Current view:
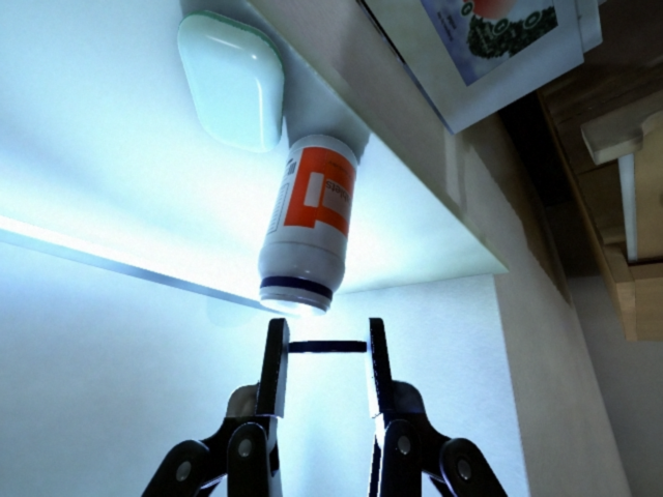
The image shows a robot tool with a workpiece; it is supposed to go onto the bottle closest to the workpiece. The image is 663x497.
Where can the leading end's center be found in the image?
(328, 342)

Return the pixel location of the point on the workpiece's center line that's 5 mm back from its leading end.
(328, 353)

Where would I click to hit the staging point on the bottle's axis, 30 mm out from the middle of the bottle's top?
(280, 373)

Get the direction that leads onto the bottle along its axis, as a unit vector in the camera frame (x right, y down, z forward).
[0.14, -0.89, 0.43]

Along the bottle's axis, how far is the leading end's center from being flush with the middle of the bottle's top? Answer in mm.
13.6 mm

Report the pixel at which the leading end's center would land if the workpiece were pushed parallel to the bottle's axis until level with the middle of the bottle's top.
(331, 314)

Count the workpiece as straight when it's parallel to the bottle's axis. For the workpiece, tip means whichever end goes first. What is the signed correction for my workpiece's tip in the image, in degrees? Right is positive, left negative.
8°

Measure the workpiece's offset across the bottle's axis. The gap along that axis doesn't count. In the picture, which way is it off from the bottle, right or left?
right

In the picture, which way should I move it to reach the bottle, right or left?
left
